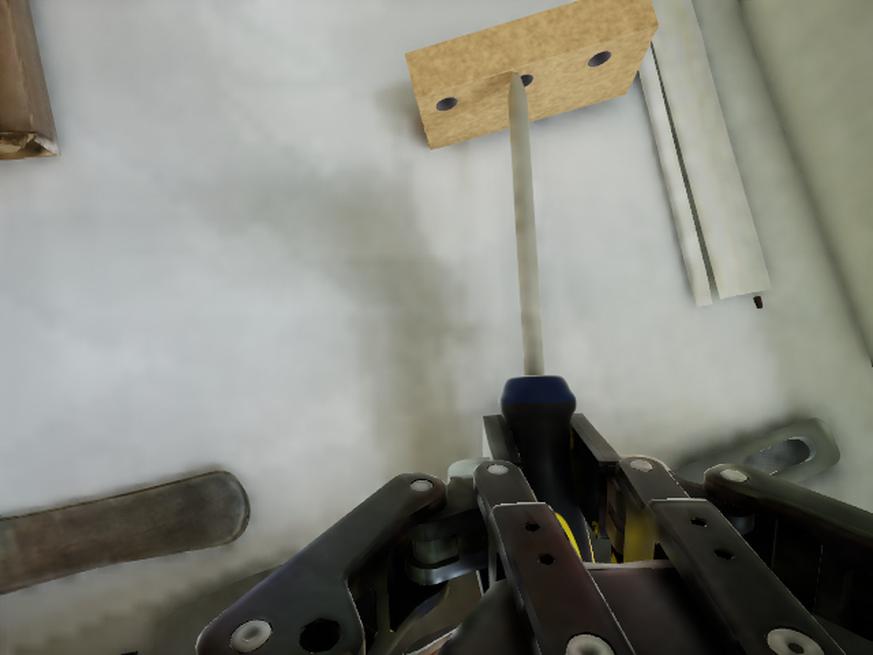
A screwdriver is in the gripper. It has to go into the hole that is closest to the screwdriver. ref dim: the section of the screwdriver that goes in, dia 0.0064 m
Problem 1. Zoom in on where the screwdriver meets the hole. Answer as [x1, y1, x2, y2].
[420, 10, 580, 170]
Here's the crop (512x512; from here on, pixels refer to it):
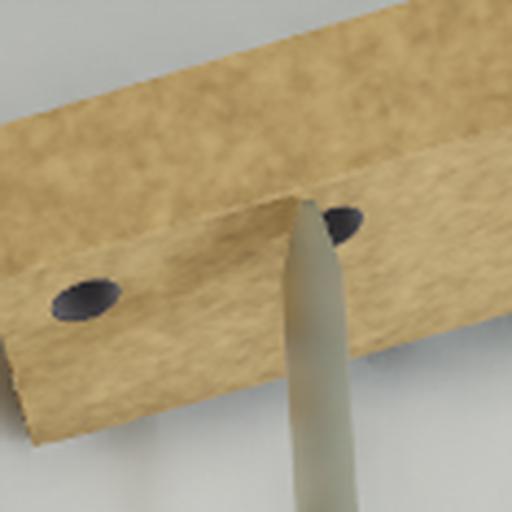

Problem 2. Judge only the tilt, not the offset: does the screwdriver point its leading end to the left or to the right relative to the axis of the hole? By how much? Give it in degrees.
11° right

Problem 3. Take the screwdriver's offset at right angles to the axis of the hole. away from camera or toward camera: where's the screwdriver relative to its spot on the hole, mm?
toward camera, 9.0 mm

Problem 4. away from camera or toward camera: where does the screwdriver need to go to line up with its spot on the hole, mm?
away from camera, 9.0 mm
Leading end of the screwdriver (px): (307, 204)
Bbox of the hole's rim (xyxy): [294, 208, 360, 251]
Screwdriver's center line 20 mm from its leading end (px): (319, 386)
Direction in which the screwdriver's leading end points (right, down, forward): [-0.05, -0.99, 0.11]
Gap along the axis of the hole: 1.6 mm
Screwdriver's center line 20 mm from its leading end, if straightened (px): (357, 380)
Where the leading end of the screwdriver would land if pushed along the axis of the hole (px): (303, 191)
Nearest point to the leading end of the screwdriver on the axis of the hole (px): (331, 243)
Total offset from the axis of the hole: 9.1 mm
